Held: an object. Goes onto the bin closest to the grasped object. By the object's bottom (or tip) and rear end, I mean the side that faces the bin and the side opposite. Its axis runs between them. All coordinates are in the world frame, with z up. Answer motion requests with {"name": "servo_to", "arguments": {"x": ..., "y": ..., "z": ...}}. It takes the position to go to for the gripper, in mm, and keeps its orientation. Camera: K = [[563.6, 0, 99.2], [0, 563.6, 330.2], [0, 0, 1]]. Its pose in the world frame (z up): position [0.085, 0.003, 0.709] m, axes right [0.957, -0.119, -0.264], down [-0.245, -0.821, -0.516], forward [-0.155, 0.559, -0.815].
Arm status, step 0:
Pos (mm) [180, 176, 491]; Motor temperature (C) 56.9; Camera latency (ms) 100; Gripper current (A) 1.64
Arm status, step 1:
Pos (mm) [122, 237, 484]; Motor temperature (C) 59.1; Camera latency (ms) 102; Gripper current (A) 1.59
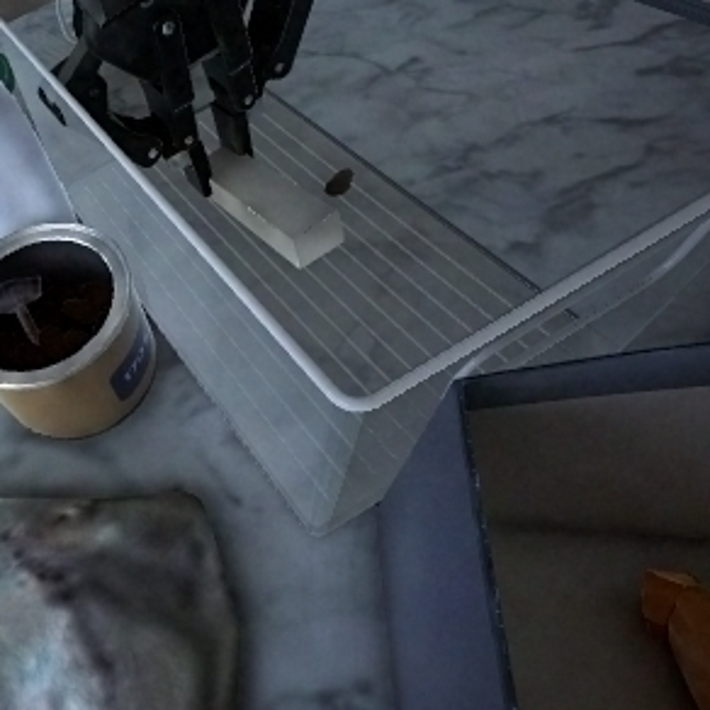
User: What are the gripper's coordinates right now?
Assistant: [122, 237, 484]

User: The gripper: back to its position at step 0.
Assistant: {"name": "servo_to", "arguments": {"x": 180, "y": 176, "z": 491}}
